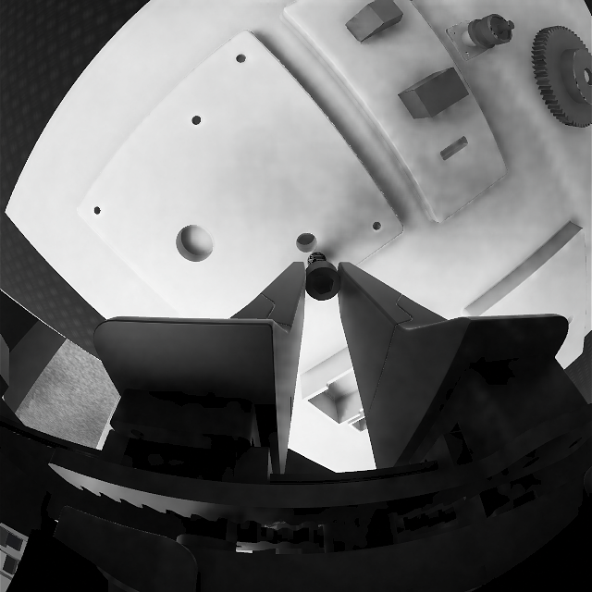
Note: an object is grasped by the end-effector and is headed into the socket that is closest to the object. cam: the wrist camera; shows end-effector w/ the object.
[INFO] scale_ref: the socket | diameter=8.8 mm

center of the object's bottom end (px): x=316, y=260
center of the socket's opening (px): x=306, y=242
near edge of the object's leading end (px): x=314, y=252
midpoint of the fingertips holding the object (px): x=320, y=275
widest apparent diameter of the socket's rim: 21 px
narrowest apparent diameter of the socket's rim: 19 px
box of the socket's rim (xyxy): [296, 233, 316, 252]
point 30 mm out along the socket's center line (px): x=314, y=272
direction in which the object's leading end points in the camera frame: [-0.02, -0.41, 0.91]
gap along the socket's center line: 2 mm
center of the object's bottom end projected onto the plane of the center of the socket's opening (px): x=316, y=259

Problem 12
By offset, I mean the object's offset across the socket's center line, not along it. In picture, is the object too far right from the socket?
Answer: Yes

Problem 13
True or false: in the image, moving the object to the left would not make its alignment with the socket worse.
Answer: True

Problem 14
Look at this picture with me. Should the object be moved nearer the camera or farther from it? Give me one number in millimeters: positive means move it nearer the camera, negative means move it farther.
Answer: +9 mm

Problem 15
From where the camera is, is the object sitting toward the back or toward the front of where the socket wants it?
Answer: back

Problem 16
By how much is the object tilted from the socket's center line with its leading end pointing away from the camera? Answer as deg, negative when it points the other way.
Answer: 7

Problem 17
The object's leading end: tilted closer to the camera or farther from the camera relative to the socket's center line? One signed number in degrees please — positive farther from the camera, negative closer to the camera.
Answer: 7
